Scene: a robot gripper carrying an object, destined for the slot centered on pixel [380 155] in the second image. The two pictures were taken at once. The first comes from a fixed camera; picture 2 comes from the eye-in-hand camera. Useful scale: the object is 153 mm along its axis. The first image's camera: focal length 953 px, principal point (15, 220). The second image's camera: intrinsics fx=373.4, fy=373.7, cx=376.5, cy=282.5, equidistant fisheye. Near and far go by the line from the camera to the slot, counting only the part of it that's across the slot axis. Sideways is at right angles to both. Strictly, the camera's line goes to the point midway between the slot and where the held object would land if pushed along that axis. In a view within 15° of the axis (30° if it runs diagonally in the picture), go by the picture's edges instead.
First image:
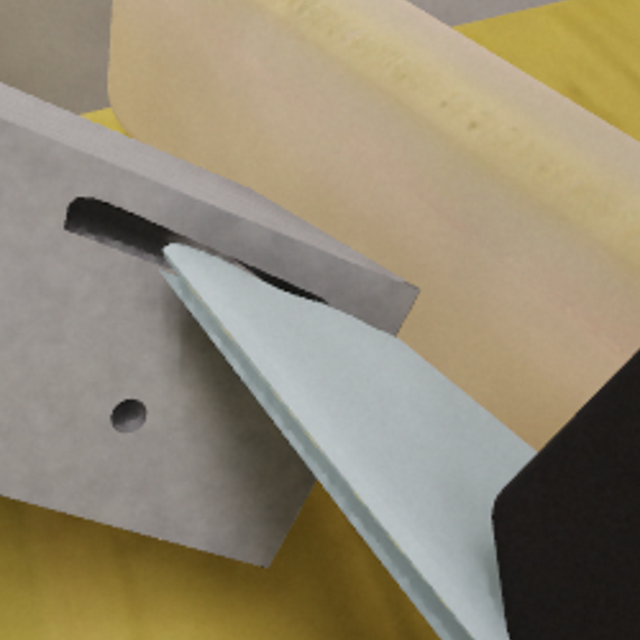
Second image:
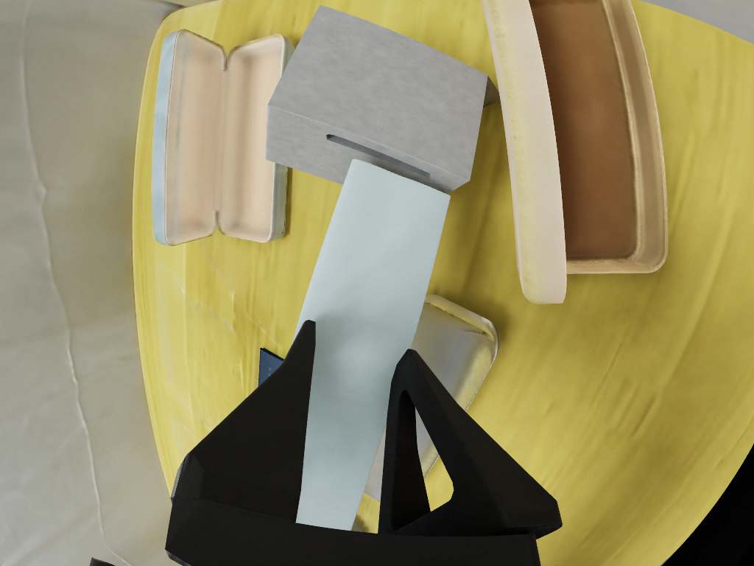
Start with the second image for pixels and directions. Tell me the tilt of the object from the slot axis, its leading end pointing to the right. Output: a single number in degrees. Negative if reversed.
1
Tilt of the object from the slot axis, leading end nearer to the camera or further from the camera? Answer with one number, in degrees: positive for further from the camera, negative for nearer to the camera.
-4
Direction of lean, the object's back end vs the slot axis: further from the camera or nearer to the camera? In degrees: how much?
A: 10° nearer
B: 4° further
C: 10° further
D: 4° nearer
B
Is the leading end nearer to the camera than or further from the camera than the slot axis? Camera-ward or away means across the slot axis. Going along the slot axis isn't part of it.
further
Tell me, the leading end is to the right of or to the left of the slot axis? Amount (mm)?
11.0 mm right
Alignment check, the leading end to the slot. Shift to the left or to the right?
left
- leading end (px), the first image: (289, 300)
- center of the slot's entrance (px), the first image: (205, 262)
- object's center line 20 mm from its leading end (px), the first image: (364, 374)
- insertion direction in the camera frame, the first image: [-0.21, -0.29, 0.93]
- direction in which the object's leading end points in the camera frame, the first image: [-0.18, -0.36, 0.92]
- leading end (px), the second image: (404, 177)
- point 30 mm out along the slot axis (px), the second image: (359, 227)
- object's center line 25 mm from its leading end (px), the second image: (386, 238)
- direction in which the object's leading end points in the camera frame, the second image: [0.27, -0.96, 0.08]
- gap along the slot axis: 5.2 mm
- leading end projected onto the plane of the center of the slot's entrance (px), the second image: (407, 165)
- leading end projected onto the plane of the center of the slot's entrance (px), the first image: (271, 286)
